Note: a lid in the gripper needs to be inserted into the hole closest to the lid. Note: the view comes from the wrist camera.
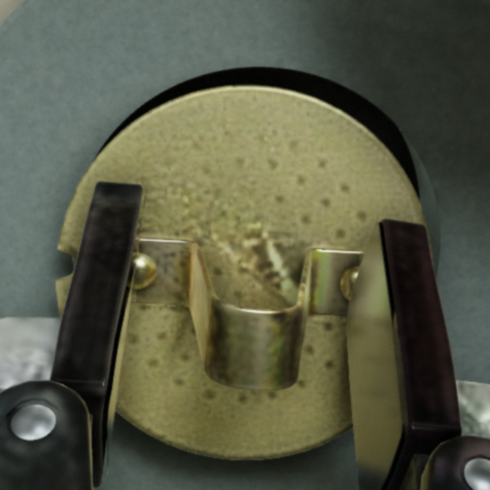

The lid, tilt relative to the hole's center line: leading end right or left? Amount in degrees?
3° left

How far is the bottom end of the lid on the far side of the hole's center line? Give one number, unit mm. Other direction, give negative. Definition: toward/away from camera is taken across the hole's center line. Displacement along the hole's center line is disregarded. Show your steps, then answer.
Leading end at (245, 273), hole at (257, 250)
Gap along the axis ≈ 5.6 mm
Pushed straight in, it lands at (244, 259)
Its miss has a component of 7.8 px away from the camera
Scale that way ≈ 5.8 px/mm
Offset = 7.8 / 5.8 = 1.3 mm
=> 1.3

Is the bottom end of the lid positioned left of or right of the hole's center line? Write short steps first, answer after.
Leading end at (245, 273), hole at (257, 250)
Gap along the axis ≈ 5.6 mm
Pushed straight in, it lands at (244, 259)
Its miss has a component of 13.7 px left
Scale that way ≈ 6.2 px/mm
Offset = 13.7 / 6.2 = 2.2 mm
=> left

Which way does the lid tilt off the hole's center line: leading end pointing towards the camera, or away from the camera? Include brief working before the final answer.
If it were straight, the lid would be seen about 23° from end-on
It's seen about 14° from end-on
Its tail end leans 23 - 14 = 9° towards the camera, so its leading end points away from the camera
=> away
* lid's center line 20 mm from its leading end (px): (256, 306)
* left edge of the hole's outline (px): (72, 269)
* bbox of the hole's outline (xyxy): [72, 67, 440, 416]
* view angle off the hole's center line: 21°
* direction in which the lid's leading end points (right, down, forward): [-0.03, -0.09, 1.00]
